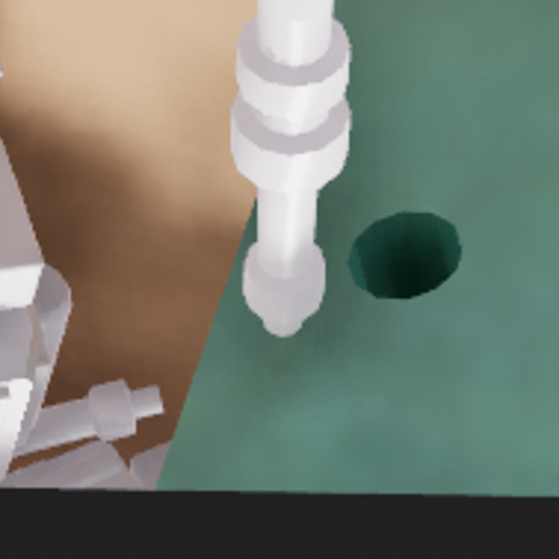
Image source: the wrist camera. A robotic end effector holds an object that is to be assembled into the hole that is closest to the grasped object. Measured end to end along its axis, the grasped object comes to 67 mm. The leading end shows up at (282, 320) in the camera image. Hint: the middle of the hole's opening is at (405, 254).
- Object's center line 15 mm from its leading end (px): (289, 142)
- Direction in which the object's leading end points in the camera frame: [-0.03, 0.74, 0.67]
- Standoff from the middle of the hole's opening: 0.31 cm
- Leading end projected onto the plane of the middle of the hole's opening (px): (294, 357)
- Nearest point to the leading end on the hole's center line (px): (395, 217)

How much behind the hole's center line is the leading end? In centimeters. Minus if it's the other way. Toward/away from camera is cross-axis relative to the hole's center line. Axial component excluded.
-0.51

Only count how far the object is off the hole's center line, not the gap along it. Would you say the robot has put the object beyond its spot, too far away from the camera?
No

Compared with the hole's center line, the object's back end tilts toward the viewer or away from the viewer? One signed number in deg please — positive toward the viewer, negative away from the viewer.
6.4

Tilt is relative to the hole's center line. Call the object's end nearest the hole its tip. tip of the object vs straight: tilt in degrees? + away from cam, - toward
+6.4°

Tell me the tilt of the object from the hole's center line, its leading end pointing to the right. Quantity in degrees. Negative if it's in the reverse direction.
-12.3

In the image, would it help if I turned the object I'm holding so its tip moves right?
Yes
